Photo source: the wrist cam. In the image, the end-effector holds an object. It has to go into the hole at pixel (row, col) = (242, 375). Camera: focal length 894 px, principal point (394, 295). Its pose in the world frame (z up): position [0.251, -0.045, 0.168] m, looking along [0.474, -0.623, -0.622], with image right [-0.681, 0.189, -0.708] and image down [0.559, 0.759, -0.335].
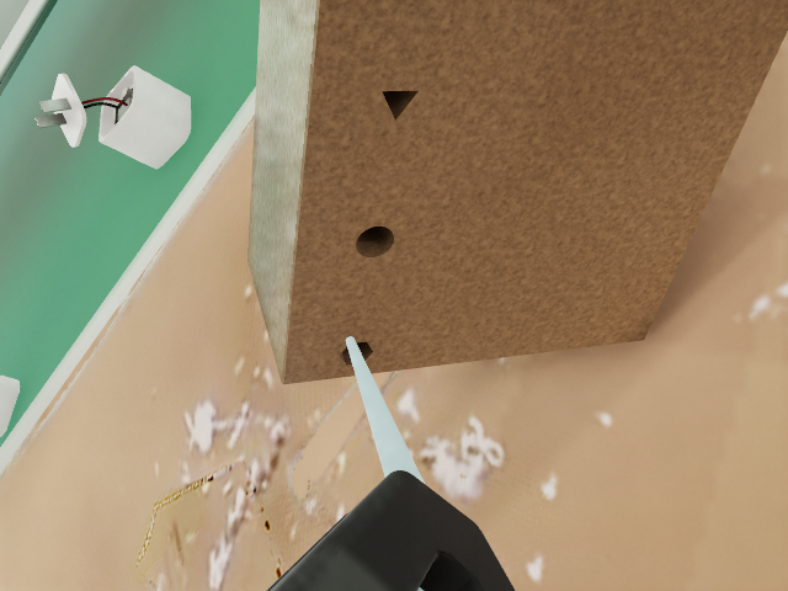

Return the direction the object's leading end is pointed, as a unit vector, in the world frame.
[0.17, -0.99, -0.01]
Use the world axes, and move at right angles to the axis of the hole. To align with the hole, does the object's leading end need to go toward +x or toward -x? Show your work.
Move to the right ≈ 9.9 mm, along [-0.83, -0.13, -0.55]
Move further from the camera ≈ -4.5 mm, along [0.54, 0.08, -0.84]
x: 9.9 × -0.83 + -4.5 × 0.54 = -10.6 mm
Final answer: -x
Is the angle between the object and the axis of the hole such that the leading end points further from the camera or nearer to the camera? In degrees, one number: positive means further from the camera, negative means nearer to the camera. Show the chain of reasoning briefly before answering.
If it were straight, the object would be seen about 48° from end-on
It's seen about 47° from end-on
Its rear end leans 48 - 47 = 1° nearer to the camera, so its leading end points further from the camera
Final answer: +1
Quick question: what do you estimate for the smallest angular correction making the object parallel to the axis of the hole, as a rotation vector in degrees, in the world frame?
[0, 0, -1]
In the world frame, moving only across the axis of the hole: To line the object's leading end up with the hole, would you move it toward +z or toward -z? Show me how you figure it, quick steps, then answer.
Move to the right ≈ 9.9 mm, along [-0.83, -0.13, -0.55]
Move further from the camera ≈ -4.5 mm, along [0.54, 0.08, -0.84]
z: 9.9 × -0.55 + -4.5 × -0.84 = -1.7 mm
Final answer: -z
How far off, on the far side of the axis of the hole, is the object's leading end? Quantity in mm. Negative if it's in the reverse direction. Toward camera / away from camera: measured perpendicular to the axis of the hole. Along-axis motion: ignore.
+4.5
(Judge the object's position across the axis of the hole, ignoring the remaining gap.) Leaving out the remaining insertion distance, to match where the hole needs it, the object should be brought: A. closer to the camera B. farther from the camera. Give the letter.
A
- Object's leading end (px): (349, 339)
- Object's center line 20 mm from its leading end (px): (386, 434)
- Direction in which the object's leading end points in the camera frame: [-0.30, -0.65, 0.70]
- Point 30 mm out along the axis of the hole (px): (432, 370)
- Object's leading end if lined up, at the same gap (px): (400, 298)
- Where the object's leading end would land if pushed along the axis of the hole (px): (328, 281)
